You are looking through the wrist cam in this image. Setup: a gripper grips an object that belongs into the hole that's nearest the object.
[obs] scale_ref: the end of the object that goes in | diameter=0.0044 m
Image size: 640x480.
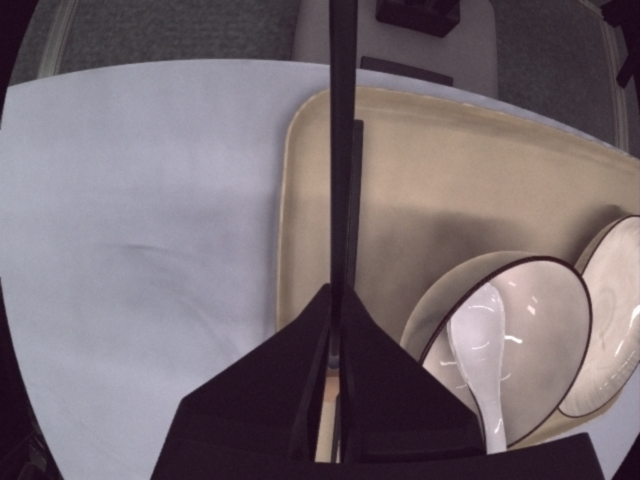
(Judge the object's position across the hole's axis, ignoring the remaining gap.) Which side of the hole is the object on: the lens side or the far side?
the lens side
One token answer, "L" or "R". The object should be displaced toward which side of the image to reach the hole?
R
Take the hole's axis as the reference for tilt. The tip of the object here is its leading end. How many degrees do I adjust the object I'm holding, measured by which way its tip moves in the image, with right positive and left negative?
-7°
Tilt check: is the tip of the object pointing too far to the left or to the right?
right
